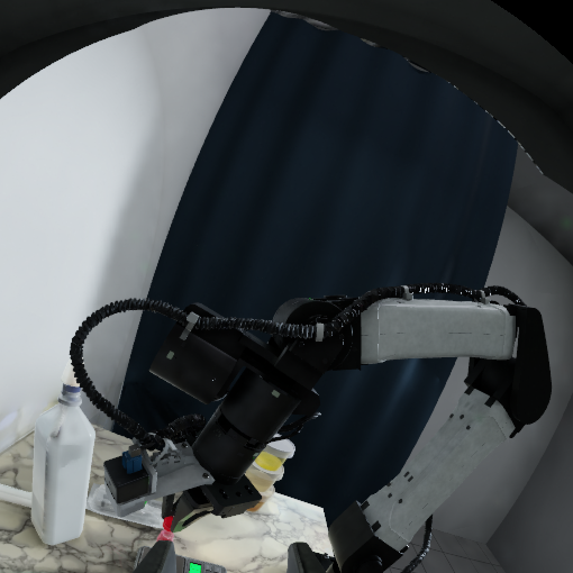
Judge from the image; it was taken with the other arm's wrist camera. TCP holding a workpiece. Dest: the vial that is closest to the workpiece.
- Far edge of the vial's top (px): (168, 529)
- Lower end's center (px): (168, 526)
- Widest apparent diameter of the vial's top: 14 px
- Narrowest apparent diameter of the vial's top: 9 px
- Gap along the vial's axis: 3.7 mm
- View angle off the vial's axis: 48°
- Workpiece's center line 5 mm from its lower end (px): (170, 523)
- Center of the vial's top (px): (167, 533)
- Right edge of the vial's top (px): (173, 536)
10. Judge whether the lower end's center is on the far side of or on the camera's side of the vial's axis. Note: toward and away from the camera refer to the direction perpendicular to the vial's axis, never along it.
Far side
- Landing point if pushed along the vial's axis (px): (168, 528)
